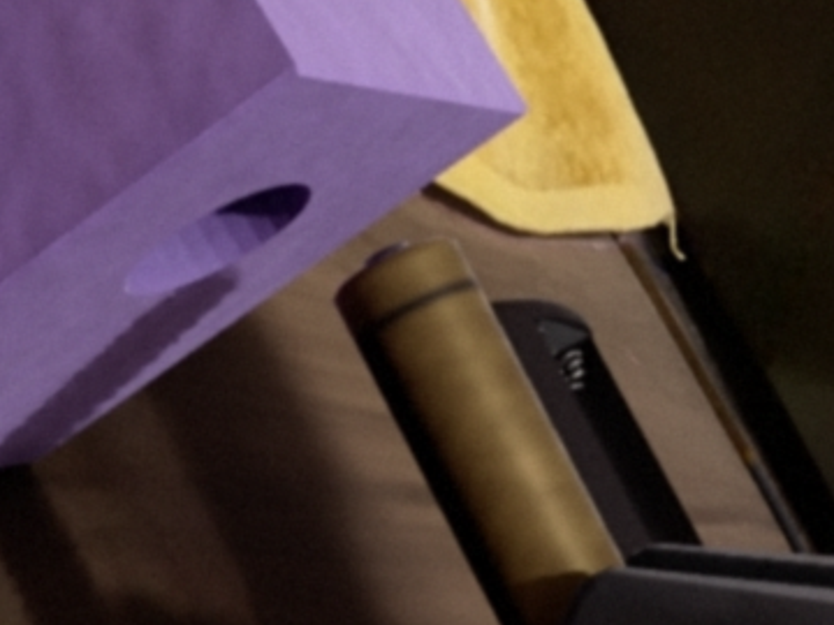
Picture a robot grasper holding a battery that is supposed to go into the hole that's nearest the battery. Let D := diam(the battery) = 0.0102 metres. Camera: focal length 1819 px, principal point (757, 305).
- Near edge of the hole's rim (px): (201, 216)
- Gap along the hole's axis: 7.6 mm
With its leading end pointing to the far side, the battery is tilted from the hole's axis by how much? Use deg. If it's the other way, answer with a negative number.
-1
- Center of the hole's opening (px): (219, 240)
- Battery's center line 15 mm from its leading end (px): (475, 426)
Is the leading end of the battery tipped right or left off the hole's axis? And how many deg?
4° right
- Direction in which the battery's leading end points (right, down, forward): [-0.47, -0.88, 0.08]
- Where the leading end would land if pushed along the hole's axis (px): (334, 170)
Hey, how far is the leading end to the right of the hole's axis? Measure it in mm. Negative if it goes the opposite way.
10.1
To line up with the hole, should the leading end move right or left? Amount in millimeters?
10.1 mm left
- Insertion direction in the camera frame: [-0.53, -0.84, 0.09]
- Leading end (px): (385, 253)
